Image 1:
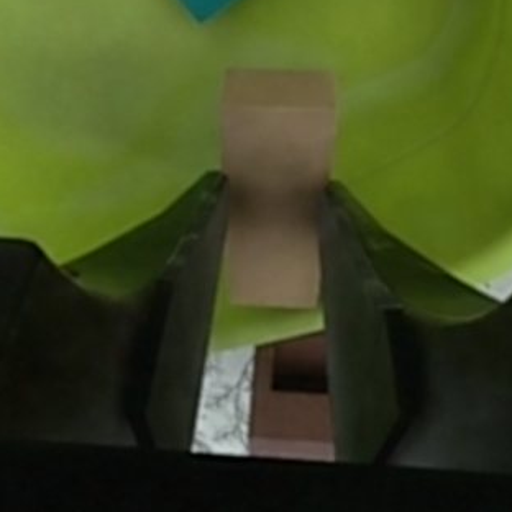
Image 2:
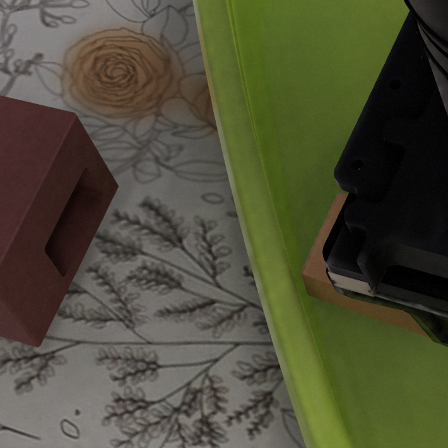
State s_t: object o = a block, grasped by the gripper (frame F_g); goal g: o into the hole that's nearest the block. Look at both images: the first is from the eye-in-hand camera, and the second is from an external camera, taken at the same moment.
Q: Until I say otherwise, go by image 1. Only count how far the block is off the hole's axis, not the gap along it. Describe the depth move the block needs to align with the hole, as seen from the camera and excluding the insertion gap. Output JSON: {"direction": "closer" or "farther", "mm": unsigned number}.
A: {"direction": "farther", "mm": 2}

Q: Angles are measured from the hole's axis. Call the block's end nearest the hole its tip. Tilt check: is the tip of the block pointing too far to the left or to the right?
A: left

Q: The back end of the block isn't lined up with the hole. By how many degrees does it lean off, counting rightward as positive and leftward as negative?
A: +2°

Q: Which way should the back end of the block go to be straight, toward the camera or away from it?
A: Toward the camera, by 7°.

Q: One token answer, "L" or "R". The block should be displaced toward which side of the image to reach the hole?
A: R

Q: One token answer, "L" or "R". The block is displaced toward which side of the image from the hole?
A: L
